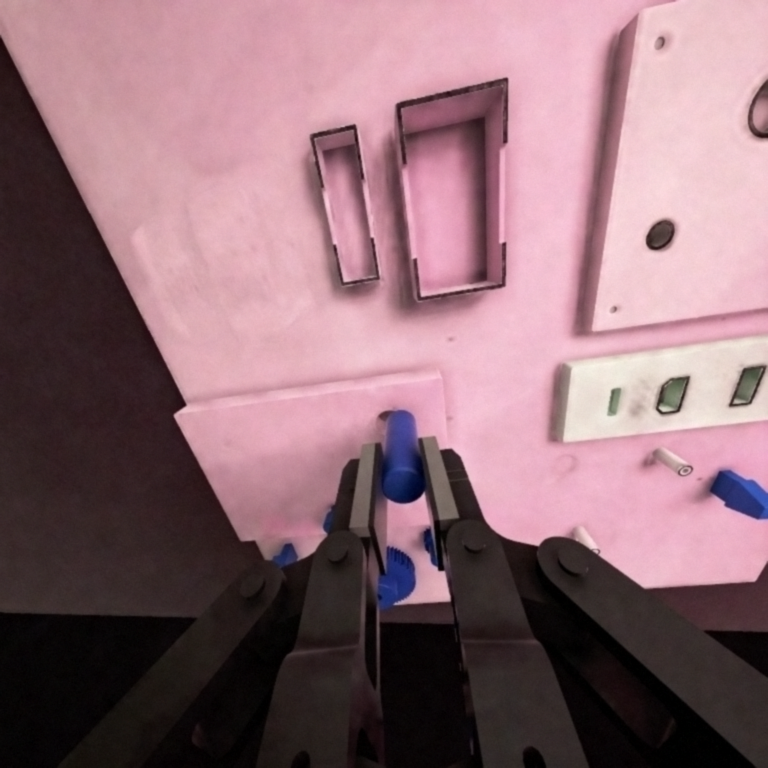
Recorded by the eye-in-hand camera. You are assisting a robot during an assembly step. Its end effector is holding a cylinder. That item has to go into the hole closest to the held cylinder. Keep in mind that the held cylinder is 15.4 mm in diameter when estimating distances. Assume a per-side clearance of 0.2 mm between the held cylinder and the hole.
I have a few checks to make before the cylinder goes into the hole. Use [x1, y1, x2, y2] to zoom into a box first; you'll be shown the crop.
[290, 360, 460, 530]
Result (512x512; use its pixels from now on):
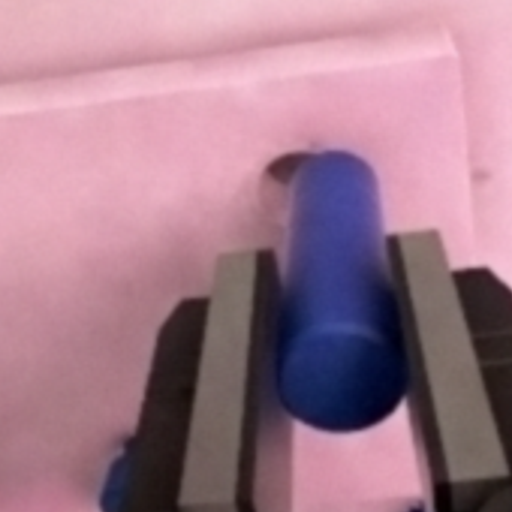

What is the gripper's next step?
Tilt the cylinder's rear end 5 deg farther from the camera, pivoting on its leading end. Shift the cylinder 5.8 mm left and 4.9 mm farther from the camera. Then guide it straight in.
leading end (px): [334, 189]
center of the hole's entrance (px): [301, 191]
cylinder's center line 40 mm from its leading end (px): [338, 335]
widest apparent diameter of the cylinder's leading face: 90 px
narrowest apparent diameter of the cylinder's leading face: 81 px
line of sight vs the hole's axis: 32 deg
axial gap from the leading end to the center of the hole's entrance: 7.4 mm
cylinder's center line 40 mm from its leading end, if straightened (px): [344, 357]
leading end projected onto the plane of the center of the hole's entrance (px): [333, 167]
